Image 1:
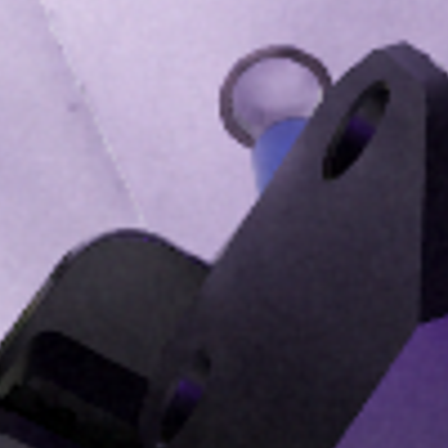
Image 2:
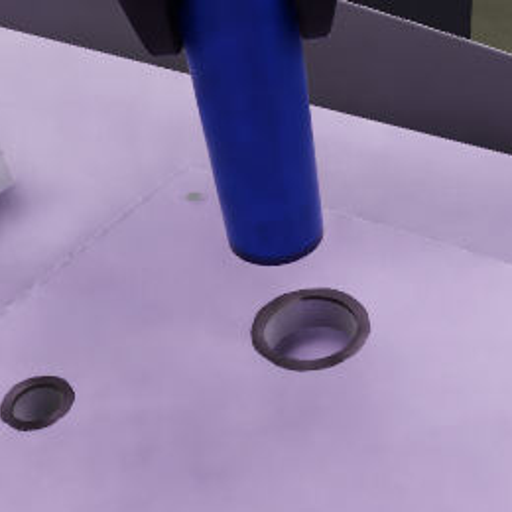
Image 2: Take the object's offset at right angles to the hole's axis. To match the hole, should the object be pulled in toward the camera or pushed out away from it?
Pulled in
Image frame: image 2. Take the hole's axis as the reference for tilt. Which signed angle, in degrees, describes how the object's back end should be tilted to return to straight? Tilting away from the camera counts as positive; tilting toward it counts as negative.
+4°
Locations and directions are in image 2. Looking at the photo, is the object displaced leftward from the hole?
Yes
